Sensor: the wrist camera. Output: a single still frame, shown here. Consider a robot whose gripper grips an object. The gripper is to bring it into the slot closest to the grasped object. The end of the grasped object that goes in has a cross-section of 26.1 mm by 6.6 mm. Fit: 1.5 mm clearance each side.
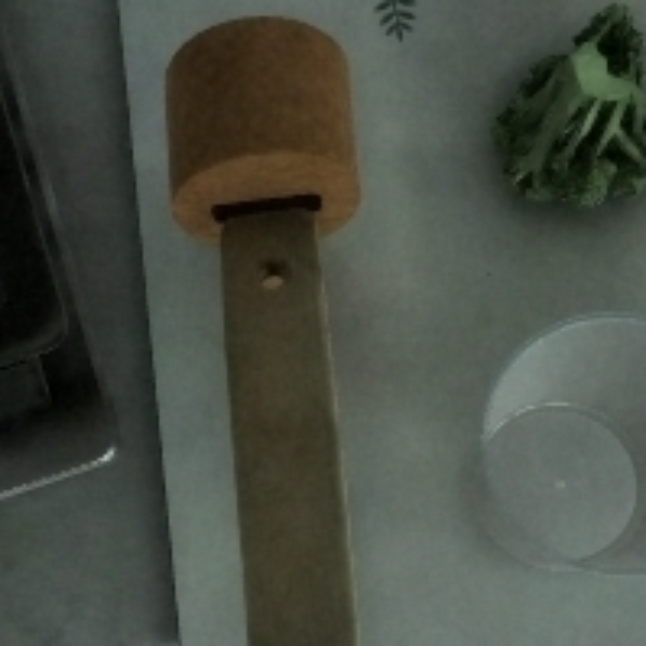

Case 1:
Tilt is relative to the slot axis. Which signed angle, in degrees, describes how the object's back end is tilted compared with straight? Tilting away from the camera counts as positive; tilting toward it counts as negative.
-8.9°
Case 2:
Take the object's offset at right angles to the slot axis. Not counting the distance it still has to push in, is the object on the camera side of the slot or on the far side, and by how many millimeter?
On the far side, 2.7 mm.
